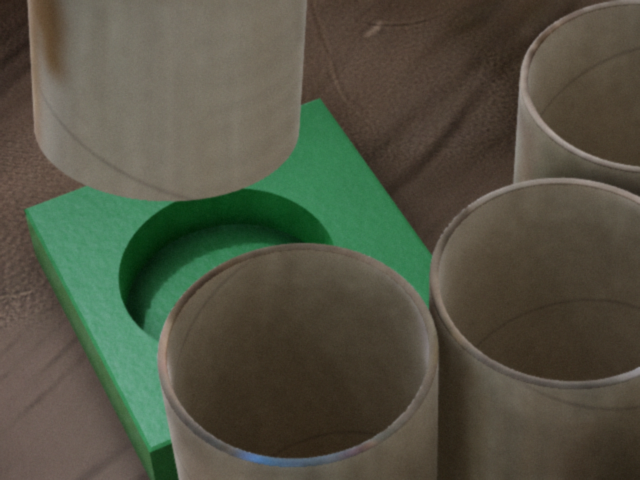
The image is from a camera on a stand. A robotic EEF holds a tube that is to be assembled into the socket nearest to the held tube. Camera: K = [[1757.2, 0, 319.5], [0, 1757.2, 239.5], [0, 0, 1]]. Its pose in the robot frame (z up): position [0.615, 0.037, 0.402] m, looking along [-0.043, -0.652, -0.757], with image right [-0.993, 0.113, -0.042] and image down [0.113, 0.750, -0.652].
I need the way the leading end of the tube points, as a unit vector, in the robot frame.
[0.12, 0.19, -0.98]
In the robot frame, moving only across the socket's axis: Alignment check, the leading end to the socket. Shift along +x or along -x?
-x
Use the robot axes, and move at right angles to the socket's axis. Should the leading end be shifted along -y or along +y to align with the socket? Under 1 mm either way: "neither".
-y
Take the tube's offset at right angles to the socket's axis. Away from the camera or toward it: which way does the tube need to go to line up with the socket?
away
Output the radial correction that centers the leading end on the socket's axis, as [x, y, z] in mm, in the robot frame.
[-9.1, -30.9, 0.0]
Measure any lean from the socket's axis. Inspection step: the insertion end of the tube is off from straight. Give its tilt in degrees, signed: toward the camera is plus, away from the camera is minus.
11°
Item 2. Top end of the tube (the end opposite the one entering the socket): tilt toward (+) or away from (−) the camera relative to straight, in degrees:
-11°
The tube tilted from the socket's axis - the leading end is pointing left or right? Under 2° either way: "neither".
Left
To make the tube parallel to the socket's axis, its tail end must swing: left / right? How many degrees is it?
Left, 7°
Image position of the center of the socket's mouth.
(228, 269)
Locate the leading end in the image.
(167, 122)
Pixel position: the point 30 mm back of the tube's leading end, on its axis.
(168, 10)
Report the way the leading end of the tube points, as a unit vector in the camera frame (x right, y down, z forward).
[-0.06, 0.79, 0.61]
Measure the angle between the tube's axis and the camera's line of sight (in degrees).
56°
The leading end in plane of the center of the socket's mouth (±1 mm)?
No
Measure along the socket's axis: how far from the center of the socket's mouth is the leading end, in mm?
92 mm
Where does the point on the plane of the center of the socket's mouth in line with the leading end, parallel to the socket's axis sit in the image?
(203, 359)
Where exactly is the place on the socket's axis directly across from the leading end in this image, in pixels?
(197, 28)
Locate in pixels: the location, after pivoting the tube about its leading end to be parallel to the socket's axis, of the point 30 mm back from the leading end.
(152, 26)
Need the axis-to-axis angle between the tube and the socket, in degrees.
13°
